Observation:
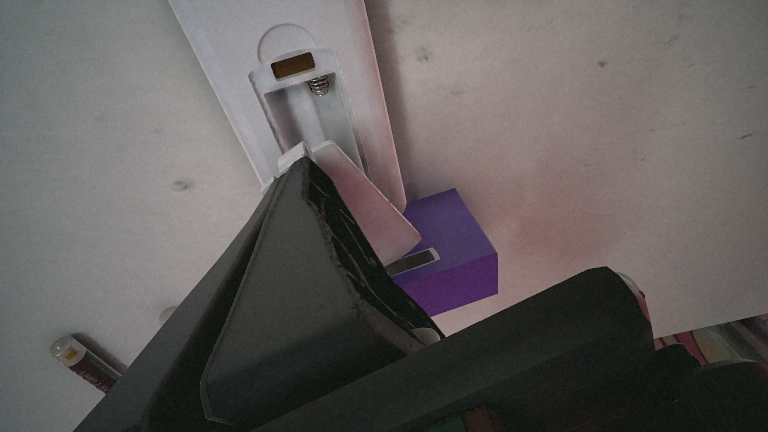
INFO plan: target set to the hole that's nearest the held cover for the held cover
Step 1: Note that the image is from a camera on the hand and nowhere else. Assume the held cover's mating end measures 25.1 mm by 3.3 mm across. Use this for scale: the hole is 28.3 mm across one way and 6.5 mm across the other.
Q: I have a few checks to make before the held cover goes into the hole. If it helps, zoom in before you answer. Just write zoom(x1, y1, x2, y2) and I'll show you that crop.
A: zoom(190, 50, 500, 360)
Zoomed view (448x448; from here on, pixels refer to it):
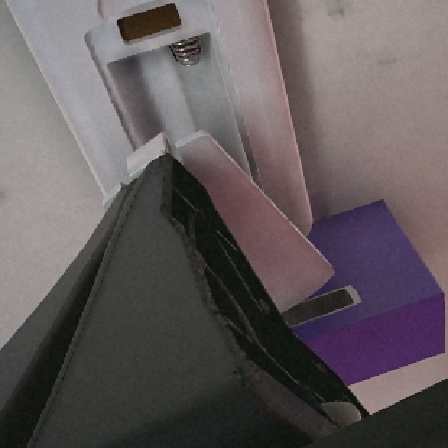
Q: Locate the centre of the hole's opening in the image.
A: (301, 312)
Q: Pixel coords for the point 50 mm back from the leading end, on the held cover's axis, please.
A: (186, 197)
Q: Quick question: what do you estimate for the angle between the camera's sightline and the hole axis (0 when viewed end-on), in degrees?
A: 40°
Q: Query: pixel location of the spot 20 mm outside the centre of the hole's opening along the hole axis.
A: (287, 261)
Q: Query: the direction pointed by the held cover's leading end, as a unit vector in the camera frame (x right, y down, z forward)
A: [0.48, 0.48, 0.73]
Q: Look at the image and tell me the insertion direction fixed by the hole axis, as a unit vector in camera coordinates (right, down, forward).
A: [0.19, 0.71, 0.68]
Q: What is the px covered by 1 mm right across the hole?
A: 3.7
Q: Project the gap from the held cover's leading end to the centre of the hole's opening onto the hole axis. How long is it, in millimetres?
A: 5.1 mm
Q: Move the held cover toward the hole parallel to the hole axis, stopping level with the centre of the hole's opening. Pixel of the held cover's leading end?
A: (302, 311)
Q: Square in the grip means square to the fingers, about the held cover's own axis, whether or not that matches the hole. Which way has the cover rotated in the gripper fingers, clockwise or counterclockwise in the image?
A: Counterclockwise
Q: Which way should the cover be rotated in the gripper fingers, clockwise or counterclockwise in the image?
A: Clockwise
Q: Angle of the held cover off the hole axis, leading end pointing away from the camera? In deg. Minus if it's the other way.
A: 8
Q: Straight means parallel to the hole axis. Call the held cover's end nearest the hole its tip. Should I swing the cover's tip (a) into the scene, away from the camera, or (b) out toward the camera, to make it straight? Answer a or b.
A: b
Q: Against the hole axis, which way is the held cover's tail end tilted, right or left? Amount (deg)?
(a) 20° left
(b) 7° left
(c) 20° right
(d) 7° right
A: a
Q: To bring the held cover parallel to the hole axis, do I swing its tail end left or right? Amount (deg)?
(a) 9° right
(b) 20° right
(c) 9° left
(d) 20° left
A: b
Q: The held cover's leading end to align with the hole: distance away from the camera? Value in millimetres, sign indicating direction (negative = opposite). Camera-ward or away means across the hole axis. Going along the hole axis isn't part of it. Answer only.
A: -0.5
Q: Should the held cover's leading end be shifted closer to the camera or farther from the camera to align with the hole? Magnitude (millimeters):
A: Closer, 0.5 mm
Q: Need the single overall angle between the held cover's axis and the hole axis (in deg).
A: 22°
